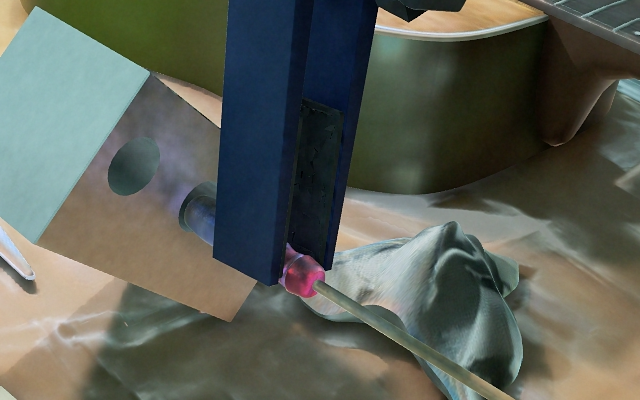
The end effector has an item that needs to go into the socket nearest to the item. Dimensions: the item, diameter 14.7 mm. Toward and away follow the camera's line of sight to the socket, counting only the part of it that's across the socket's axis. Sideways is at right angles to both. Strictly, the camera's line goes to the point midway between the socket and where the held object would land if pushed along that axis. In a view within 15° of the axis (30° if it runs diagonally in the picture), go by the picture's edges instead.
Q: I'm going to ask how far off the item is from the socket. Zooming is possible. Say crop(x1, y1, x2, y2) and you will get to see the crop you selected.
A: crop(140, 160, 250, 270)
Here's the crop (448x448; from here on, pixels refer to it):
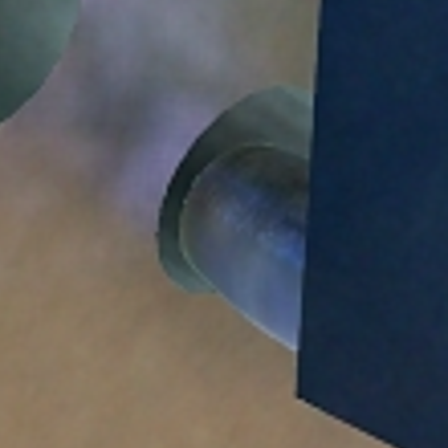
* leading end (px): [227, 202]
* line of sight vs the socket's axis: 53.7°
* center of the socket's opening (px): [246, 190]
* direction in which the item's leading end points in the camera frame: [-0.72, -0.39, 0.57]
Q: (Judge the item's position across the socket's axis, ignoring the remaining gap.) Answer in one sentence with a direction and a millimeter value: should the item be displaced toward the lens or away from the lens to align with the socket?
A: It should be displaced 5.5 mm away from the lens.
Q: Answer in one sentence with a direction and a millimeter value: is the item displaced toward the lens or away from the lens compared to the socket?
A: It is displaced 5.5 mm toward the lens.
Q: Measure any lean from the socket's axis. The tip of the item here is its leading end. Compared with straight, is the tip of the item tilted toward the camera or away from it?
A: The tip is tilted 5.1° away from the camera.
